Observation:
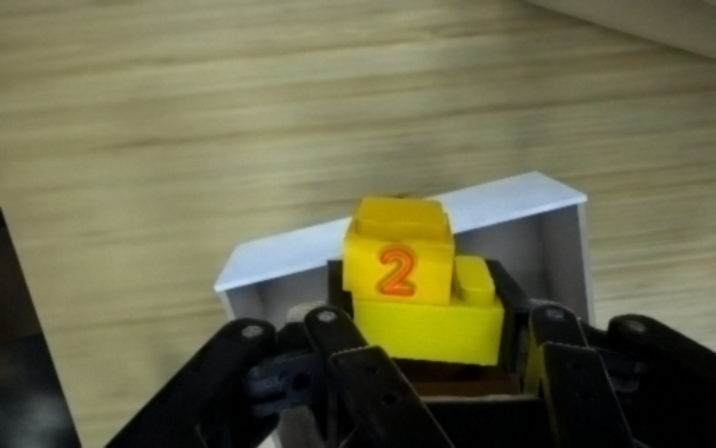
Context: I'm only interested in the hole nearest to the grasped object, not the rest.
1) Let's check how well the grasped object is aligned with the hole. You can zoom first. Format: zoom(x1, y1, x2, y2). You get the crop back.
zoom(180, 118, 510, 448)
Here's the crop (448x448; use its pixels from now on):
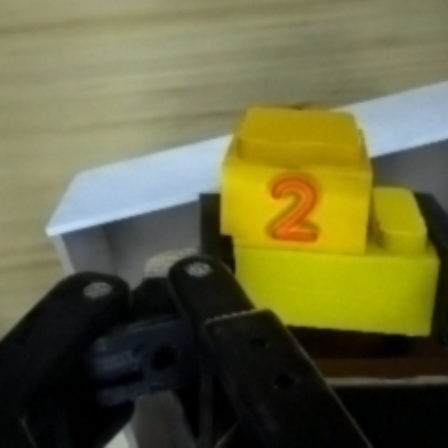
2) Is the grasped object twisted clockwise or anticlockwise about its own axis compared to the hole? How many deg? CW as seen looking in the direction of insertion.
Clockwise, 10°
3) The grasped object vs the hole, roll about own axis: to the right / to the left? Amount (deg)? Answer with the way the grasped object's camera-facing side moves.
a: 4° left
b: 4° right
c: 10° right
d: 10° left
d
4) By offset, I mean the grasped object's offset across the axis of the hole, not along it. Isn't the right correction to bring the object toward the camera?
No
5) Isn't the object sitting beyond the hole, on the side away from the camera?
No
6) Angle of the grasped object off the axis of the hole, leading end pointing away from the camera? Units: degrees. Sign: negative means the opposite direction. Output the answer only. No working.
1
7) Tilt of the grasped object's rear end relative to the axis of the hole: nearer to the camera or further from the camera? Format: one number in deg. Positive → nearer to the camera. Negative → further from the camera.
1
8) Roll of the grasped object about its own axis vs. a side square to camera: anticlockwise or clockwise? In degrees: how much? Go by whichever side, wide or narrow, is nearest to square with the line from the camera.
Anticlockwise, 3°
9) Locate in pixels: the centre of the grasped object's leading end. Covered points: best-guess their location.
(321,291)
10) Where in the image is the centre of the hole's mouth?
(342,321)
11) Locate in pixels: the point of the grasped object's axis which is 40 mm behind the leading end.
(333,138)
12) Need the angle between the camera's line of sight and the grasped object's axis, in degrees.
59°
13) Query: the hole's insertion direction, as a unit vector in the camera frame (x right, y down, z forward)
[-0.03, 0.95, 0.30]
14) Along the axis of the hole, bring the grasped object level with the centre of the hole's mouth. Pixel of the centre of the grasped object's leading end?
(316,358)
